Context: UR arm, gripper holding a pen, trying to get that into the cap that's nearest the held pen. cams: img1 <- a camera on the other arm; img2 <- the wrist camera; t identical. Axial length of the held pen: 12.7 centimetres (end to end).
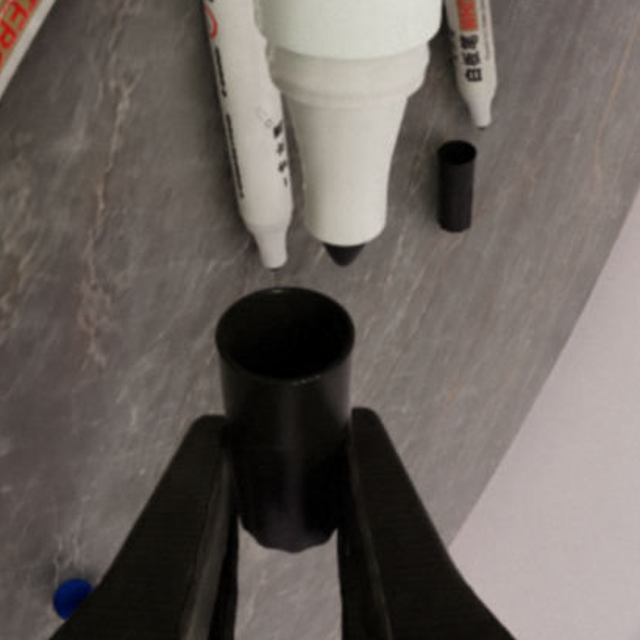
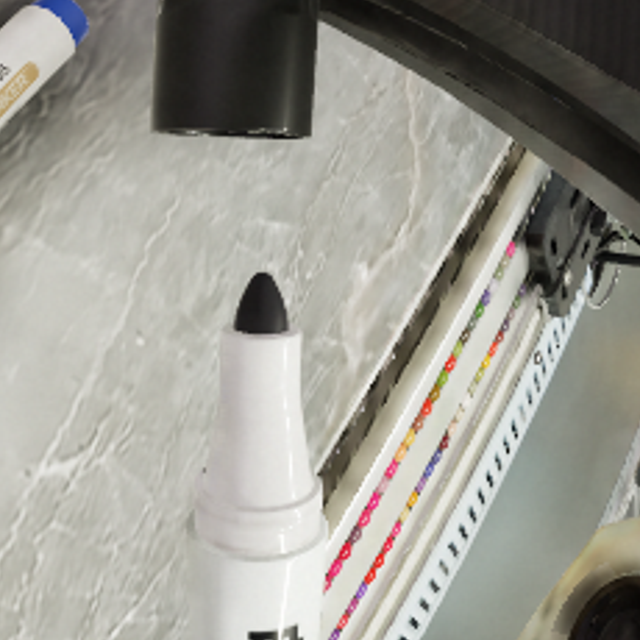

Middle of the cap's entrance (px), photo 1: (285, 331)
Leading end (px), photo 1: (343, 263)
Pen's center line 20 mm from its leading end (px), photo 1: (347, 63)
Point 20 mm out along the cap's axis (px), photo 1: (279, 166)
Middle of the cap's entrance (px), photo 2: (230, 134)
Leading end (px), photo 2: (262, 271)
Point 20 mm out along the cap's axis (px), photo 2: (221, 350)
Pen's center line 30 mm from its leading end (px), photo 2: (256, 575)
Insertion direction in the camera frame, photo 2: [0.06, -0.90, -0.44]
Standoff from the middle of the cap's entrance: 11.5 mm
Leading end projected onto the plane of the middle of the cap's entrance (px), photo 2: (270, 133)
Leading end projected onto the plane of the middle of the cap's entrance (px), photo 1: (341, 352)
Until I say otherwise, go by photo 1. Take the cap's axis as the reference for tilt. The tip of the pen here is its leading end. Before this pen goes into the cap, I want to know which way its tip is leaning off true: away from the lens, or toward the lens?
Away from the lens
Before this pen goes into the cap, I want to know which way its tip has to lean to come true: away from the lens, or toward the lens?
Toward the lens
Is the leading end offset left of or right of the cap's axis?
Right
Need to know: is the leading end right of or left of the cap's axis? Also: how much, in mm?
Right, 5.6 mm
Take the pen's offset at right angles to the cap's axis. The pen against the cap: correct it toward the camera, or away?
away
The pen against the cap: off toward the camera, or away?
toward the camera
